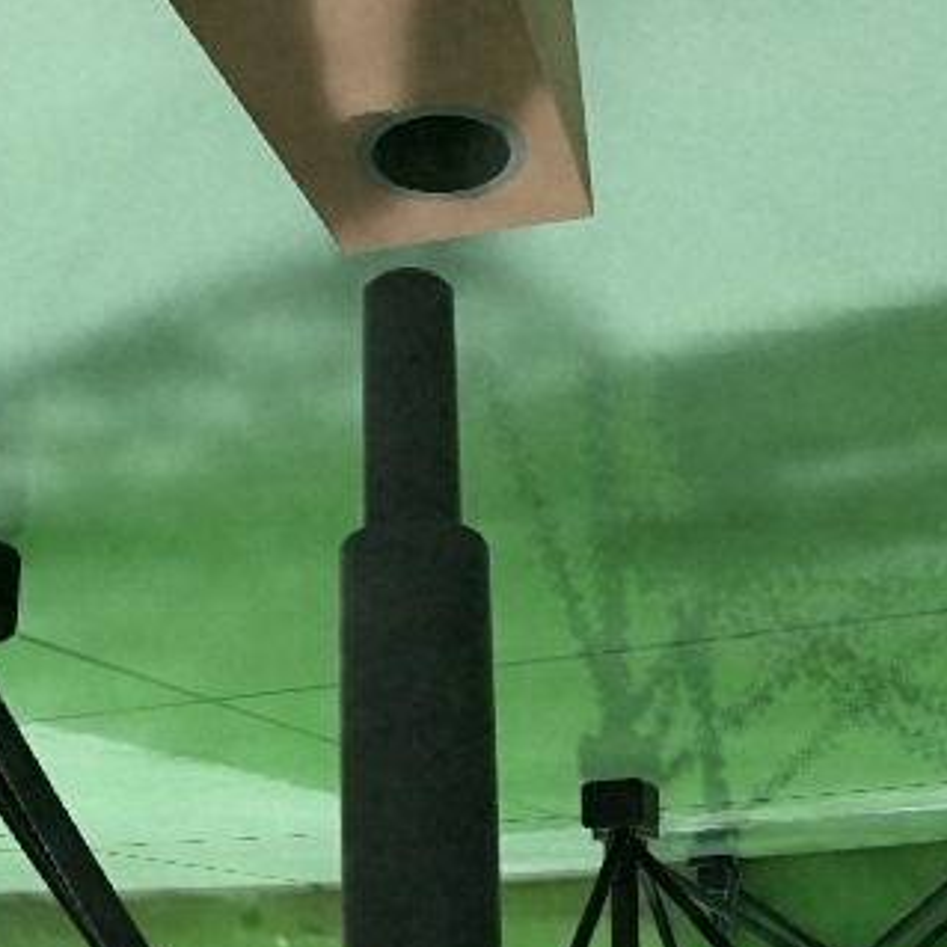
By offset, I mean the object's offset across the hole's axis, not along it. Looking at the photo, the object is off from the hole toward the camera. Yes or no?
Yes

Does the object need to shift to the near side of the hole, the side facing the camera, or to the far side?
far

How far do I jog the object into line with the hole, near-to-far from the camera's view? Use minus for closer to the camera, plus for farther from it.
+3.0 mm

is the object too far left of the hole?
yes

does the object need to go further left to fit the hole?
no

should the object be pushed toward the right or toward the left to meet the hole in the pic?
toward the right
